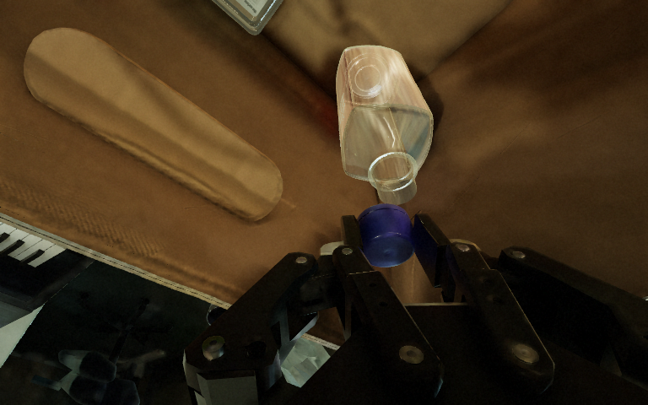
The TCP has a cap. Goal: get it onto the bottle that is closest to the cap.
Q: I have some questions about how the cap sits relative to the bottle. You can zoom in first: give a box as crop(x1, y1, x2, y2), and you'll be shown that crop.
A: crop(320, 150, 440, 270)
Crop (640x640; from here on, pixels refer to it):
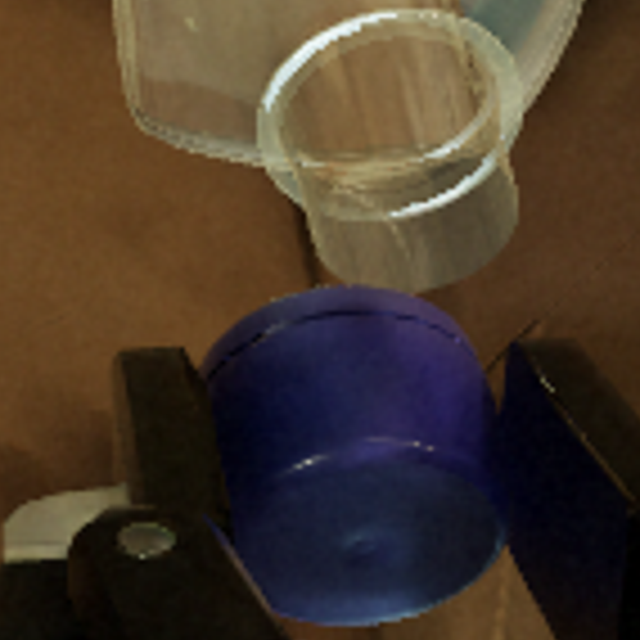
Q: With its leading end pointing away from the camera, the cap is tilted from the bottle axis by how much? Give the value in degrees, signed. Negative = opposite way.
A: 1
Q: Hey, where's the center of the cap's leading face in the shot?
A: (333, 382)
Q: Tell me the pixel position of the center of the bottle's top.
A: (415, 223)
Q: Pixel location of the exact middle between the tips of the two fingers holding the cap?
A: (345, 422)
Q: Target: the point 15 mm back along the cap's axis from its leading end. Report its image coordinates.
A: (354, 492)
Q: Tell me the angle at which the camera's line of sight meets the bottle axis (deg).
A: 44
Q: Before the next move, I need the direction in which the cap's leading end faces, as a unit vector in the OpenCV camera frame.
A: [-0.01, -0.69, 0.73]
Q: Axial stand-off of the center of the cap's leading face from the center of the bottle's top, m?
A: 0.0212 m
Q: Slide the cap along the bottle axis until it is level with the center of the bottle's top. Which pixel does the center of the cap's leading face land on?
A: (307, 246)
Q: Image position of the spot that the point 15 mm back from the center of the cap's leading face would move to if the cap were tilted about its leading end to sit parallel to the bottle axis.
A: (354, 493)
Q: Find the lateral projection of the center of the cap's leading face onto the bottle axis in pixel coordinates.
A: (451, 359)
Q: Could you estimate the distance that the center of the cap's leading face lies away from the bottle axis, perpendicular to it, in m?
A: 0.0124
